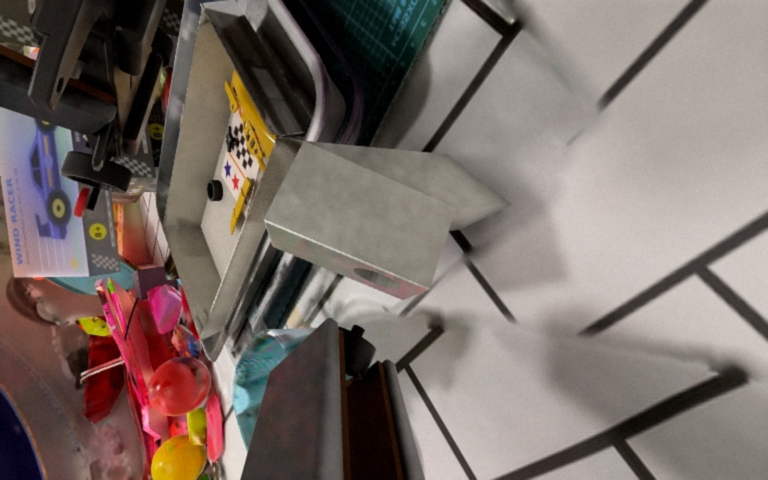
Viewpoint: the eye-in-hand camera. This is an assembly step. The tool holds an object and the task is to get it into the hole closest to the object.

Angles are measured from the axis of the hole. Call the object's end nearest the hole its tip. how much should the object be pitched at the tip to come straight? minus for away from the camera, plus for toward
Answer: +10°

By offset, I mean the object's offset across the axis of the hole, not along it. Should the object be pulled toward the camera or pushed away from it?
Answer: pushed

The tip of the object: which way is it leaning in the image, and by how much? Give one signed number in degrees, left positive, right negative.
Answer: -7°
